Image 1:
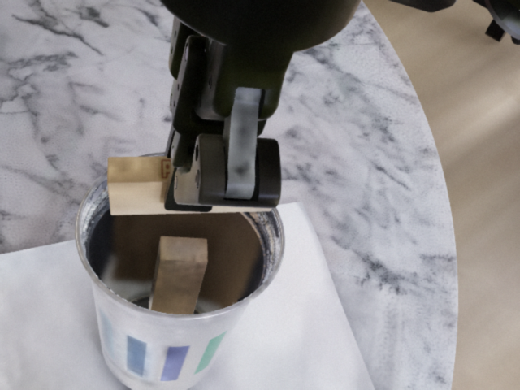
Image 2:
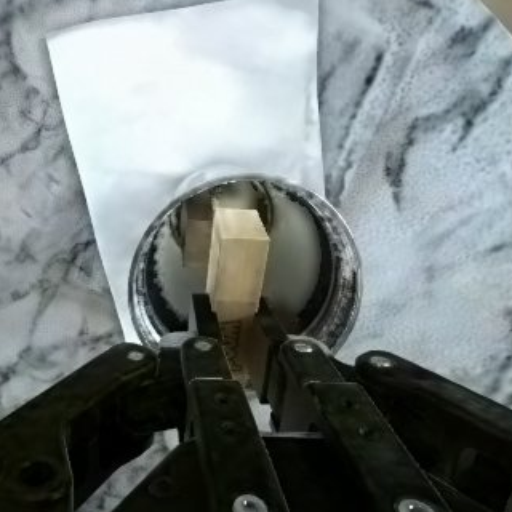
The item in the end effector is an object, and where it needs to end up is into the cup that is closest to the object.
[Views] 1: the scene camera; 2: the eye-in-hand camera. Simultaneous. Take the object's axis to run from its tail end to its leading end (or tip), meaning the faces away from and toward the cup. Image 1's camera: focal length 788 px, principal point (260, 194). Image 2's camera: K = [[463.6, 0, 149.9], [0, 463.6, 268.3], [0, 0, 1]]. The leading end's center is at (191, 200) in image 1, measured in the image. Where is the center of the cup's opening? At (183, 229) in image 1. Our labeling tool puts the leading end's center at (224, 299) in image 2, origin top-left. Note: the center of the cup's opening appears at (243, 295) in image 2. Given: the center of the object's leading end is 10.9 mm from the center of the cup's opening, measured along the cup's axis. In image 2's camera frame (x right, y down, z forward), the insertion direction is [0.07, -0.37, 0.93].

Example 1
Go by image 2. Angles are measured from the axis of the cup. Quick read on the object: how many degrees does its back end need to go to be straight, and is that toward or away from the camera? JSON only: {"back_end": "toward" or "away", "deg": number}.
{"back_end": "toward", "deg": 6}

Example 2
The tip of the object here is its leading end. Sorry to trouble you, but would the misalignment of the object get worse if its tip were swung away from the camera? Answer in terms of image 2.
No

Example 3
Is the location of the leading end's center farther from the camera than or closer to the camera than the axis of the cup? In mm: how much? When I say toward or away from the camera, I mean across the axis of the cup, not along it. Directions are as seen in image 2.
5.5 mm closer

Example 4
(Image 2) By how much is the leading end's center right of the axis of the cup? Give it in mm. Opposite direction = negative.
-7.8
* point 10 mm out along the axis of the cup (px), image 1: (185, 217)
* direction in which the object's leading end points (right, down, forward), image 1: [-0.09, 0.58, 0.81]
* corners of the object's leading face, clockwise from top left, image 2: (214, 207), (257, 209), (231, 375), (197, 373)
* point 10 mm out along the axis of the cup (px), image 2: (246, 306)
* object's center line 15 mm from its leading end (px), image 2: (228, 321)
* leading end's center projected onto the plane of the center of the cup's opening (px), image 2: (221, 287)
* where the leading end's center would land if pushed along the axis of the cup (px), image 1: (188, 214)

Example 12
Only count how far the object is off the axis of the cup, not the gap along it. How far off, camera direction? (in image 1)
9.5 mm too far from the camera.
